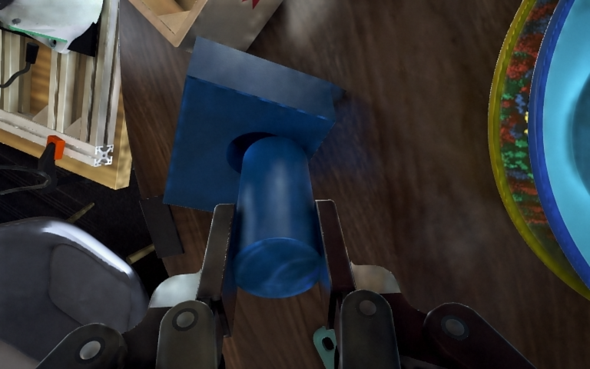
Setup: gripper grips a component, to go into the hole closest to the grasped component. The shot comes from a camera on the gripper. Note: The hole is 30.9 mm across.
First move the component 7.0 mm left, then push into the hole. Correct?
Not yet. Tilt the component's rear end 14.1 deg to the far side, pivoting on its leading end. Then make that move, and push it straight in.
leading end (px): [275, 164]
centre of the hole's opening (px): [260, 157]
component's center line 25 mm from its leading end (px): [275, 199]
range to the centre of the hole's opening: 15.4 cm
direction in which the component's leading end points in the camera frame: [-0.06, -0.61, 0.79]
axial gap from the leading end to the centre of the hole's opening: 4.1 mm
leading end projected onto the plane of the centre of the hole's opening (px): [275, 157]
